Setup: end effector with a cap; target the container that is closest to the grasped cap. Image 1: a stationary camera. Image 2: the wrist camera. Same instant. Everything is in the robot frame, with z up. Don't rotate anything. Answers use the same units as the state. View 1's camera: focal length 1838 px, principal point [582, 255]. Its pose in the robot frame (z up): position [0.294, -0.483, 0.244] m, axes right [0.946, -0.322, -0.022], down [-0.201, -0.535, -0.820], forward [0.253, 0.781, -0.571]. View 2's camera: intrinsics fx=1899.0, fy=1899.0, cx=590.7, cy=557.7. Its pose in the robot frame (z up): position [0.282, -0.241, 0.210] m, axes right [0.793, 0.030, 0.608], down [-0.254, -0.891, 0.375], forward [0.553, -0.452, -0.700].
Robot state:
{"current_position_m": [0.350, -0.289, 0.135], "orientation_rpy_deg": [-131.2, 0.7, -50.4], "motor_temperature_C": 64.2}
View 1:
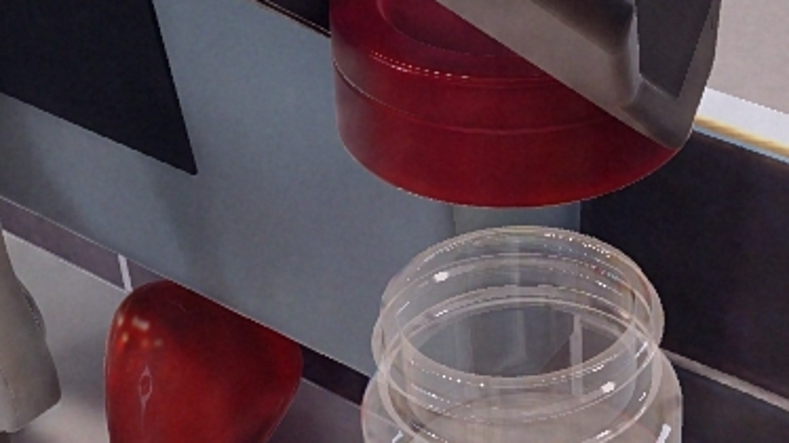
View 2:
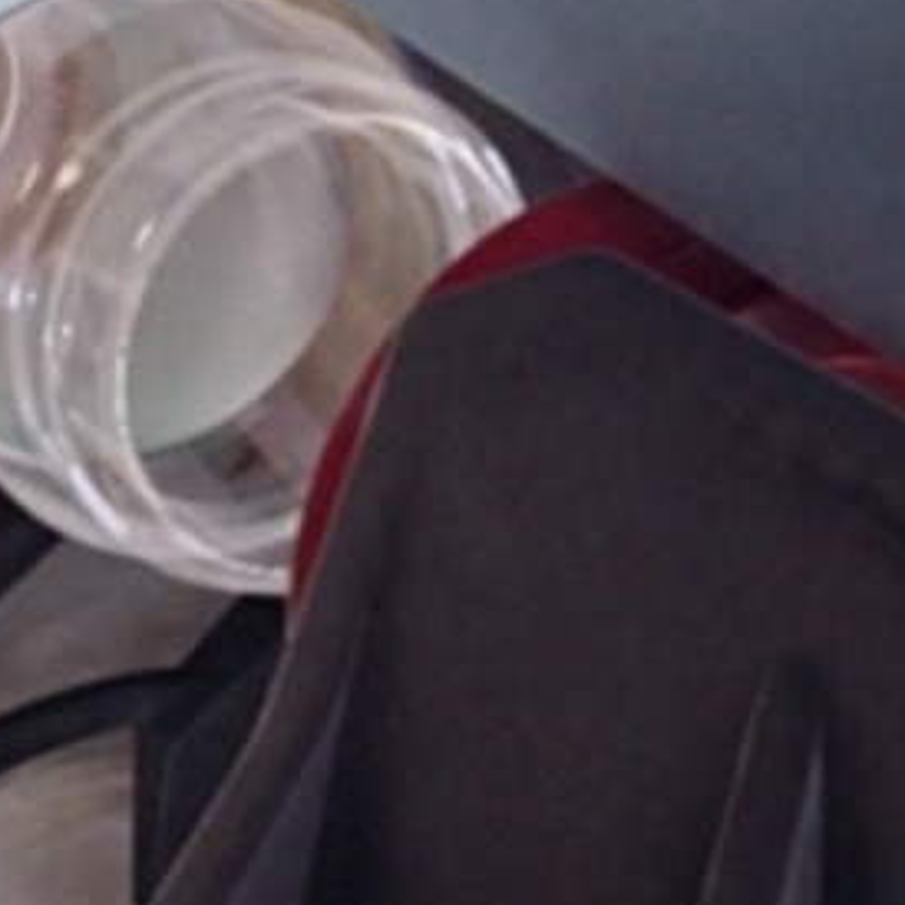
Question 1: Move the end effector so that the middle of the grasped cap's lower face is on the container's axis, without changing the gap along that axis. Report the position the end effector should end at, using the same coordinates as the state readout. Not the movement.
[0.349, -0.287, 0.135]
